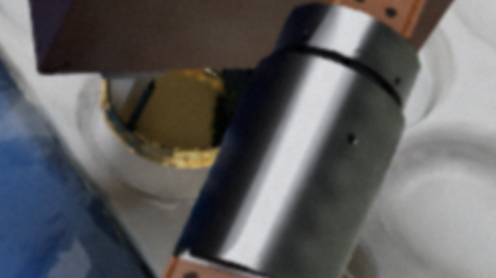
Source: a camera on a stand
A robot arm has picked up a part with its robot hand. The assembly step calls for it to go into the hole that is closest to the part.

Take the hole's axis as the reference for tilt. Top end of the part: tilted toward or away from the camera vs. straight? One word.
away
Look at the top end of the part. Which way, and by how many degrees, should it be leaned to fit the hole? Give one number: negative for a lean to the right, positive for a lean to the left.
-3°
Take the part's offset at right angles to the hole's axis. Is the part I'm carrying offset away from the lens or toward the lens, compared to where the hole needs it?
It's offset toward the lens.
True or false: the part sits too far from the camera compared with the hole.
False
